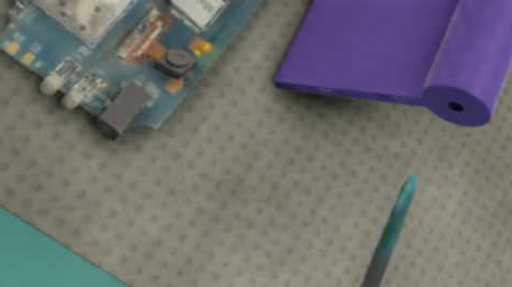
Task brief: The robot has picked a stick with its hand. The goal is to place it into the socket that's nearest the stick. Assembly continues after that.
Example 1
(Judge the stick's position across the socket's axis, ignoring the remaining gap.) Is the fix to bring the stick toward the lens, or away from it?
Away from the lens, 18.6 mm.
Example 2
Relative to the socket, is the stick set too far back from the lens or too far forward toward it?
Too far forward toward the lens, 18.6 mm.
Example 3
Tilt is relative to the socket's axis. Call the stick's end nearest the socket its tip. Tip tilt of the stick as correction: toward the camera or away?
As correction, the tip should be tilted 6.2° toward the camera.
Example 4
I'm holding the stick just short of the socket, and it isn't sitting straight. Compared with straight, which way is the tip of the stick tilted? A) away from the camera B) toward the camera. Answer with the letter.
A
